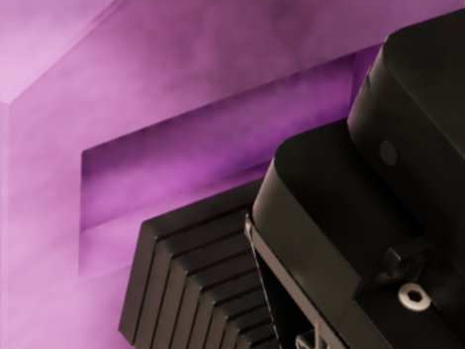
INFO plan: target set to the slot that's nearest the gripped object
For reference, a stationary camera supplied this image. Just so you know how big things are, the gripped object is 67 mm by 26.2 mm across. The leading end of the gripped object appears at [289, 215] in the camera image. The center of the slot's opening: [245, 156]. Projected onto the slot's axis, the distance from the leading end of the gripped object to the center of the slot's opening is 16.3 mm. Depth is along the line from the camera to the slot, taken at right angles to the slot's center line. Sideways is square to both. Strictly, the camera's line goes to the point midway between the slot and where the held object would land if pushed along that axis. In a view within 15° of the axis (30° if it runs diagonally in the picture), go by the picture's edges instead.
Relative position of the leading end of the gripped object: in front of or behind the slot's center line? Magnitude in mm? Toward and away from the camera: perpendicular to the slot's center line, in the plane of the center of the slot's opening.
In front, 1 mm

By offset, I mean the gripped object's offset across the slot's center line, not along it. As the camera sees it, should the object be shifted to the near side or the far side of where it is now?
the far side

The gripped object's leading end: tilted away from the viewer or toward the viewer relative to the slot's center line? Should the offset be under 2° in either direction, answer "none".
Toward

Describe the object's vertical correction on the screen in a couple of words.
Move it up

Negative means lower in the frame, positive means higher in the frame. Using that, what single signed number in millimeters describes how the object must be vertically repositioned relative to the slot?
+3 mm

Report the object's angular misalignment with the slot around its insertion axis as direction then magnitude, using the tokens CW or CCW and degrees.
CW 2.4
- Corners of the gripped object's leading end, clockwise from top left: [142, 219], [452, 107], [416, 212], [117, 330]
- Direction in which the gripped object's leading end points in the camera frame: [-0.57, -0.62, 0.54]
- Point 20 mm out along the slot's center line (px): [315, 215]
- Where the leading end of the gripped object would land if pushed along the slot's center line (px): [232, 167]
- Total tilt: 8.5°
